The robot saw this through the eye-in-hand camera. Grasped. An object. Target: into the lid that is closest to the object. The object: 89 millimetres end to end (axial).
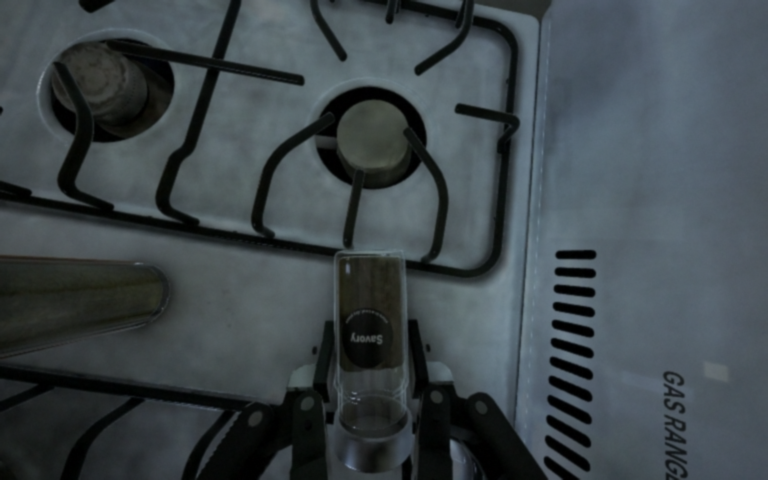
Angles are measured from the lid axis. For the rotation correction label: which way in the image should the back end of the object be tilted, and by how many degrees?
Right, 3.4°

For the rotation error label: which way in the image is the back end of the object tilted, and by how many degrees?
Left, 3.4°

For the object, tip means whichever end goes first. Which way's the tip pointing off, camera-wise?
Away from the camera.

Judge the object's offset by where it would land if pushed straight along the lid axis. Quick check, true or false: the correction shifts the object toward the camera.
False
